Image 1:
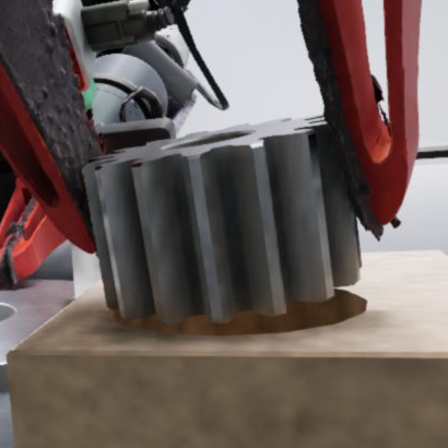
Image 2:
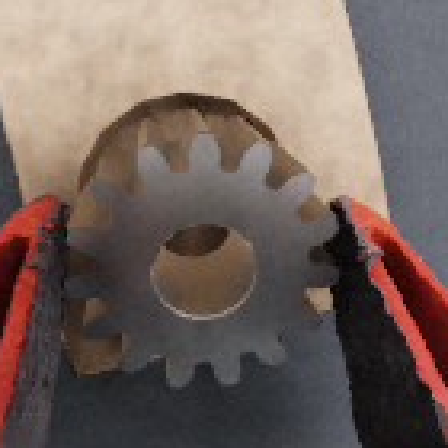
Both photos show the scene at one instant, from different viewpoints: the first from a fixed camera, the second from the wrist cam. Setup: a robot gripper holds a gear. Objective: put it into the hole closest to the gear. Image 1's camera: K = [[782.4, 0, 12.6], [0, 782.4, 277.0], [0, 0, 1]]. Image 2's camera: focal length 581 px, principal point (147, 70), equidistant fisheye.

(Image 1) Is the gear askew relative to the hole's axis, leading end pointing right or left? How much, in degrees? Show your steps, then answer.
Leading end at (229, 285)
20 mm back along its center line: (212, 171)
If it were straight, that would be at (224, 168)
The difference has a component of 11.6 px left
At about 6.18 px/mm, that's 11.6 / 6.18 = 1.9 mm
Its rear end leans asin(1.9 / 20) = 5° that way, so its leading end points right
Answer: right, 5 deg

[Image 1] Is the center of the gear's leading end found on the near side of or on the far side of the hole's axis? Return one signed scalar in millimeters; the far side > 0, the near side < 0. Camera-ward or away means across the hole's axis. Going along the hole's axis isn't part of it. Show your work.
Image 1: leading end at (229, 285), hole at (231, 304)
Image 2: leading end at (192, 219), hole at (188, 204)
Let g be the gap along the axis, d the offset away from image 1's camera, and s the offset to the right in image 1
s ≈ -0.3 mm
In image 1 it looks 3.3 mm out along the axis: 0.98 g + 0.21 d = 3.3
In image 2 it looks 2.9 mm out along the axis: 0.22 g - 0.94 d + 0.27 s = 2.9
Solving: g = 3.9 mm, d = -2.3 mm
Answer: -2.3

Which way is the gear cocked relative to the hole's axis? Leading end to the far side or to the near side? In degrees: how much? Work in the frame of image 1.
far side, 5 deg

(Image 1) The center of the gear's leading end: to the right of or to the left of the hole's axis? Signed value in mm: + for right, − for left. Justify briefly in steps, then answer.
Leading end at (229, 285), hole at (231, 304)
Gap along the axis ≈ 3.9 mm
Pushed straight in, it lands at (230, 307)
Its miss has a component of 1.8 px left
Scale that way ≈ 5.95 px/mm
Offset = 1.8 / 5.95 = 0.3 mm
Answer: -0.3
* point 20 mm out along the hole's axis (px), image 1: (226, 190)
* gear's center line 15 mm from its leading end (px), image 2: (199, 248)
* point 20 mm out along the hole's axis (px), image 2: (204, 227)
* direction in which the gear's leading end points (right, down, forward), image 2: [0.01, -0.06, 1.00]
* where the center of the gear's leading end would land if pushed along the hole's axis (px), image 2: (190, 215)

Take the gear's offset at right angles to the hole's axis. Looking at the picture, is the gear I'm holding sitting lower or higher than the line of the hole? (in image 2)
lower

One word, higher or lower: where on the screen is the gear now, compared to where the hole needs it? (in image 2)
lower
